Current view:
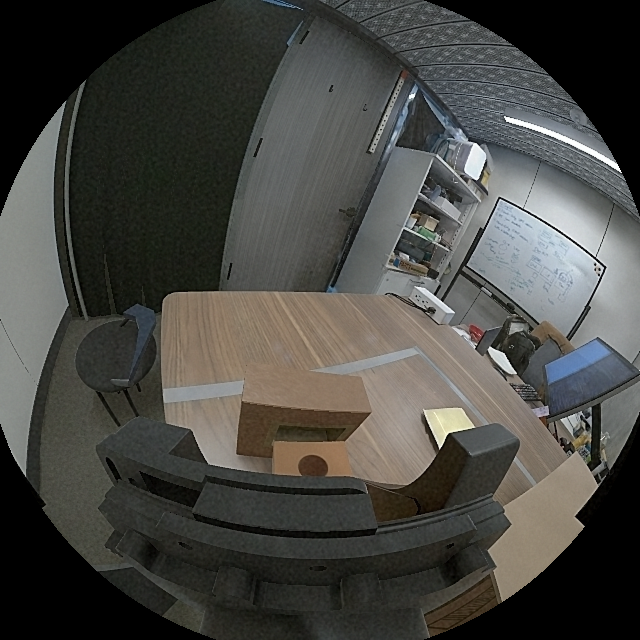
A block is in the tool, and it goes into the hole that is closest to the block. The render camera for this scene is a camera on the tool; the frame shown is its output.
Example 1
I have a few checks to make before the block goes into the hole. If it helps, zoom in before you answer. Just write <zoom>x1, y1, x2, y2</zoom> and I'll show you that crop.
<zoom>240, 380, 390, 530</zoom>
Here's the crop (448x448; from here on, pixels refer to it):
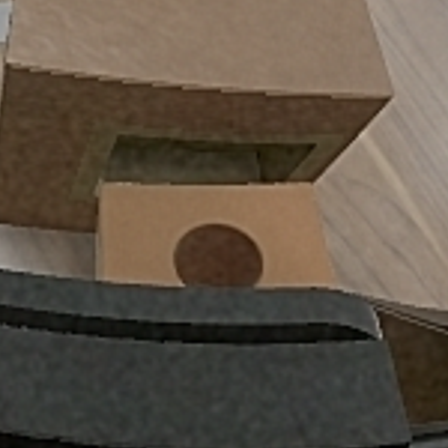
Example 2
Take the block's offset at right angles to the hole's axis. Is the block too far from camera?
No
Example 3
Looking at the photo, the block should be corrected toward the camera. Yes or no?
No
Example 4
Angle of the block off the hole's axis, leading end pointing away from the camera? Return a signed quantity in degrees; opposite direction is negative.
+6
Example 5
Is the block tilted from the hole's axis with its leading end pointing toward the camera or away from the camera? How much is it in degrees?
6° away
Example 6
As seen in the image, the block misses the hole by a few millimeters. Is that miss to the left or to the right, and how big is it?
To the left, 1.9 mm
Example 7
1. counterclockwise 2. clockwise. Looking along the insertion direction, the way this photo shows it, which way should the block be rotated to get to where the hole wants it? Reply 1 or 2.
2
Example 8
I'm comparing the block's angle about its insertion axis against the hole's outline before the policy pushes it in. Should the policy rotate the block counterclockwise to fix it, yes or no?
No.
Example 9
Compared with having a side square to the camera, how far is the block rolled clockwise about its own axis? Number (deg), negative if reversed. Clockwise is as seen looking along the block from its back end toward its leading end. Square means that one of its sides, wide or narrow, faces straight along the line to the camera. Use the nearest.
+10
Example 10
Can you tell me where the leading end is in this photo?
[198, 219]
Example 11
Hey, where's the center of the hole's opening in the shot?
[200, 174]
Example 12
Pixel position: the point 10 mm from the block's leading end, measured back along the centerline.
[201, 251]
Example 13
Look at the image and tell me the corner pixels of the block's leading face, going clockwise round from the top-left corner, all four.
[100, 180], [313, 181], [278, 246], [95, 246]
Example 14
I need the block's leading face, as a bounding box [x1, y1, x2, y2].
[95, 180, 313, 246]
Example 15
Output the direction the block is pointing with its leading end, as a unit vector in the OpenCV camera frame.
[-0.12, -0.50, 0.86]
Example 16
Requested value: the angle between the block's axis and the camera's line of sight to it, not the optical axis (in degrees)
63
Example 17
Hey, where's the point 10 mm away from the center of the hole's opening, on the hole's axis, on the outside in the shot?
[203, 205]
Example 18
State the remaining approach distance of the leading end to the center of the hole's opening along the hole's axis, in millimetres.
15.4 mm
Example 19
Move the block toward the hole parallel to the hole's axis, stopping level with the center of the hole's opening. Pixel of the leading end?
[193, 169]
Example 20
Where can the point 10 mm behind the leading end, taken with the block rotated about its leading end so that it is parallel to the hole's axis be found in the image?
[202, 253]
